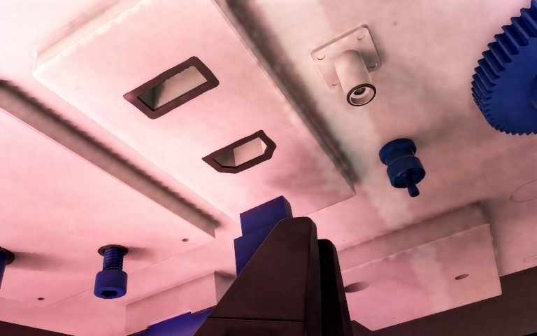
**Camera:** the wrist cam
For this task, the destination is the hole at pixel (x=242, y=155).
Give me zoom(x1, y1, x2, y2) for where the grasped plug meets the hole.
zoom(170, 100, 340, 270)
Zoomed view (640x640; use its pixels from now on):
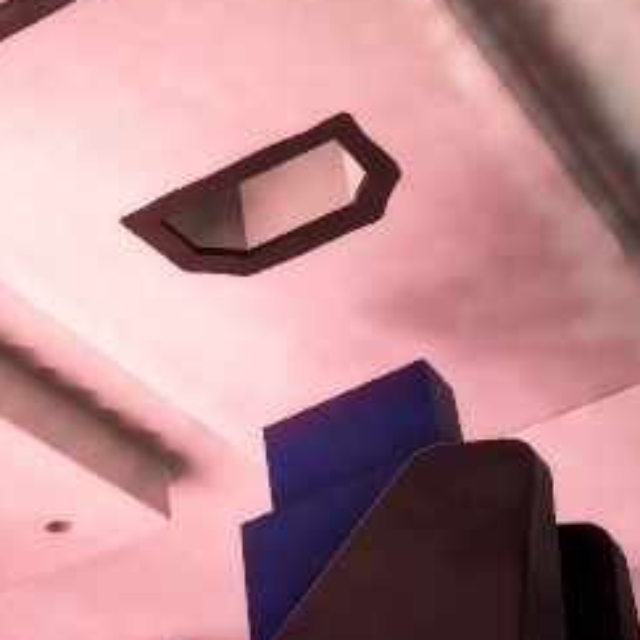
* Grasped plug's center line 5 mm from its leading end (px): (369, 459)
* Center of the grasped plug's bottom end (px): (362, 413)
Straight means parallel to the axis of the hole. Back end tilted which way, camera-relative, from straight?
Toward the camera.
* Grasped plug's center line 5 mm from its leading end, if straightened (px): (371, 461)
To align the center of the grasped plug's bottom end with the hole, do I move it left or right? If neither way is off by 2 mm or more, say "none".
Left
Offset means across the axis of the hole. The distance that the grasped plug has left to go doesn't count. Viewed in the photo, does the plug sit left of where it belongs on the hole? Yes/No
No
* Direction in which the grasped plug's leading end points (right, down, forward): [-0.13, -0.75, 0.65]
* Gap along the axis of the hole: 15.6 mm
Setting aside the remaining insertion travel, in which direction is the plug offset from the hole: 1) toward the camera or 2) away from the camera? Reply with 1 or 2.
2
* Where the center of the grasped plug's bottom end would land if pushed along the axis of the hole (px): (339, 276)
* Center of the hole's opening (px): (273, 208)
